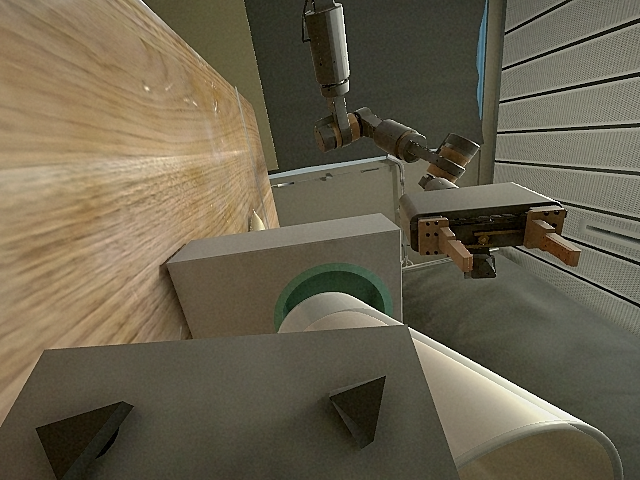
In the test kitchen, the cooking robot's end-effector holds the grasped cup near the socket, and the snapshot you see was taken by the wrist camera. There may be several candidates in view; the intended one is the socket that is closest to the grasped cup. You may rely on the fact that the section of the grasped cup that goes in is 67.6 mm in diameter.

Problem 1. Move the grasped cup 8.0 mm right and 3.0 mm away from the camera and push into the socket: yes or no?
No. Swing the grasped cup's tail end 13° left and 5° away from the camera, pivoting on its leading end. Then make that move, and slide it straight in.
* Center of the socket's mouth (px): (334, 317)
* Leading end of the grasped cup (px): (325, 338)
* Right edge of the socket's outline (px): (384, 307)
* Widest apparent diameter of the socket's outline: 103 px
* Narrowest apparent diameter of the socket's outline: 86 px
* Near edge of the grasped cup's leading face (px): (315, 293)
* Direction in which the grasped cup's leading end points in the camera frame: [-0.30, -0.21, 0.93]
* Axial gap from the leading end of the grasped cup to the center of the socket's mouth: 21.5 mm
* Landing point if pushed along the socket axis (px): (321, 315)
